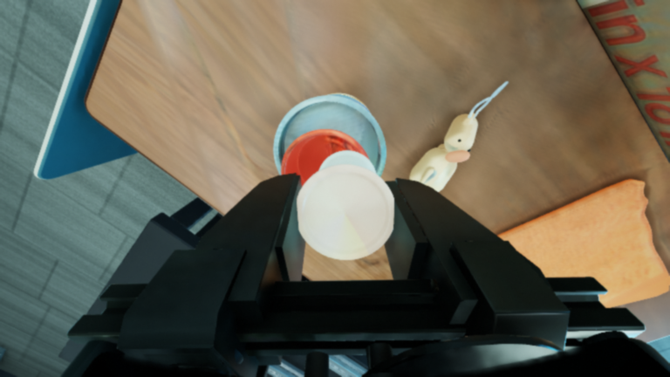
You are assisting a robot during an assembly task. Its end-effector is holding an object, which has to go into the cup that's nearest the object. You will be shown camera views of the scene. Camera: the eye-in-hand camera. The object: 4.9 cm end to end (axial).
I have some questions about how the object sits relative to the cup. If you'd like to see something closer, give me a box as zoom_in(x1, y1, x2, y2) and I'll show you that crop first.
zoom_in(250, 70, 470, 290)
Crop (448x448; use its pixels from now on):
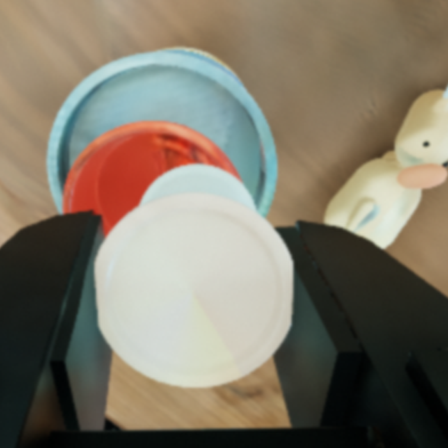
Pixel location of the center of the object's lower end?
(196, 224)
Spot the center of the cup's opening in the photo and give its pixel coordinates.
(153, 217)
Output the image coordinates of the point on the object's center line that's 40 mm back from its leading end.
(193, 275)
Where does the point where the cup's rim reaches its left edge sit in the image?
(70, 199)
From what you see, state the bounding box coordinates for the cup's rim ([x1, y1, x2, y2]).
[71, 132, 238, 290]
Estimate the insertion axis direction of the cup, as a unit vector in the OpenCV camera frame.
[0.08, -0.41, 0.91]
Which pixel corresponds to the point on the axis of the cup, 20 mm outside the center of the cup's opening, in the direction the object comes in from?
(142, 250)
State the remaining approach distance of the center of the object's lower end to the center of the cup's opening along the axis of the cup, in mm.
4 mm
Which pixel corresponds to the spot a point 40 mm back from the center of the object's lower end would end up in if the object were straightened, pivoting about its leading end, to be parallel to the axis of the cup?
(188, 315)
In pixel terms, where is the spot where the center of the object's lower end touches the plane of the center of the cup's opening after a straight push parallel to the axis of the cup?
(197, 218)
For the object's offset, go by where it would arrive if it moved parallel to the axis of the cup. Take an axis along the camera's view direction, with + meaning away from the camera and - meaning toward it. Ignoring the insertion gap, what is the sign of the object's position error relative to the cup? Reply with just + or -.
-
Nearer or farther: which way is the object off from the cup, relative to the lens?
Nearer
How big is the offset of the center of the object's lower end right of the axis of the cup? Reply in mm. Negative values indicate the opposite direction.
11
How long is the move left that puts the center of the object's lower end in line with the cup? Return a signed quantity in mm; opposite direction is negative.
11
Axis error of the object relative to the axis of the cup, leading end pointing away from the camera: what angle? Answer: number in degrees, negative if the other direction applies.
10
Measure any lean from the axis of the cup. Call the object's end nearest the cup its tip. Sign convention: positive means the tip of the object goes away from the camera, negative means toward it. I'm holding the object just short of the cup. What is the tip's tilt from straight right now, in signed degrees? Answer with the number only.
10
